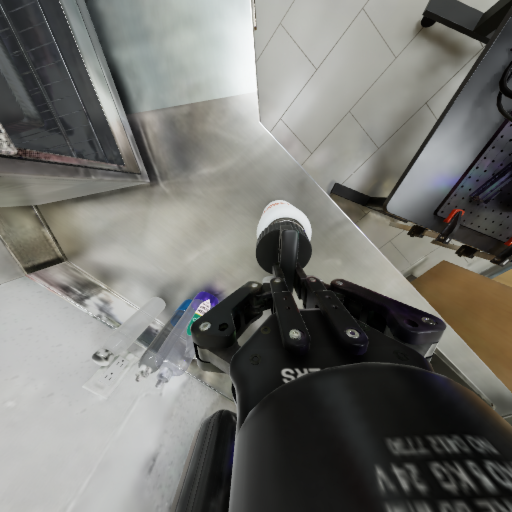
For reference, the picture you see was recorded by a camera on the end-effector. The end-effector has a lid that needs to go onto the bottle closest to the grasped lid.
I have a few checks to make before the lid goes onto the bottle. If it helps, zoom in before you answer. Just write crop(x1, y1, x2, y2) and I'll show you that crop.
crop(230, 170, 340, 280)
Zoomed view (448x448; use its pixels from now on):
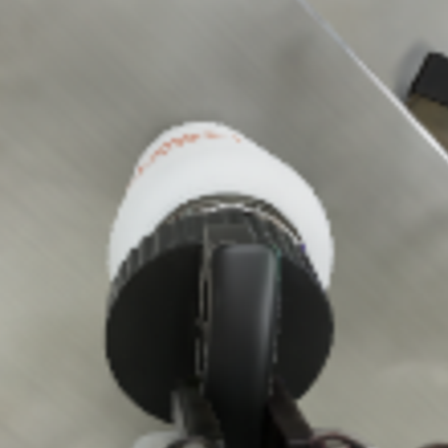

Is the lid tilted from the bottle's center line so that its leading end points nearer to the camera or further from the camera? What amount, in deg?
nearer, 10°

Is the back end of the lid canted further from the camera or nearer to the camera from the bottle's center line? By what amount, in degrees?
further, 10°

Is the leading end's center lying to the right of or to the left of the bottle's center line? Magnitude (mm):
left, 6.0 mm

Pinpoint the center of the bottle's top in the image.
(225, 289)

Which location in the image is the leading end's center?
(211, 311)

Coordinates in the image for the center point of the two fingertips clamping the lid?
(224, 409)

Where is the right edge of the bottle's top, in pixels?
(310, 268)

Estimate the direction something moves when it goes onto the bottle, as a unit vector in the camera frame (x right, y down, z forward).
[0.09, -0.37, 0.92]

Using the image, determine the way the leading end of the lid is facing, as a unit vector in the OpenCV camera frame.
[0.05, -0.53, 0.85]

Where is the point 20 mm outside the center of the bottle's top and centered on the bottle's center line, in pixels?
(230, 307)

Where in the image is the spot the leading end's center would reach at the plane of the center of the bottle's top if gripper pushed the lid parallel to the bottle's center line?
(208, 291)
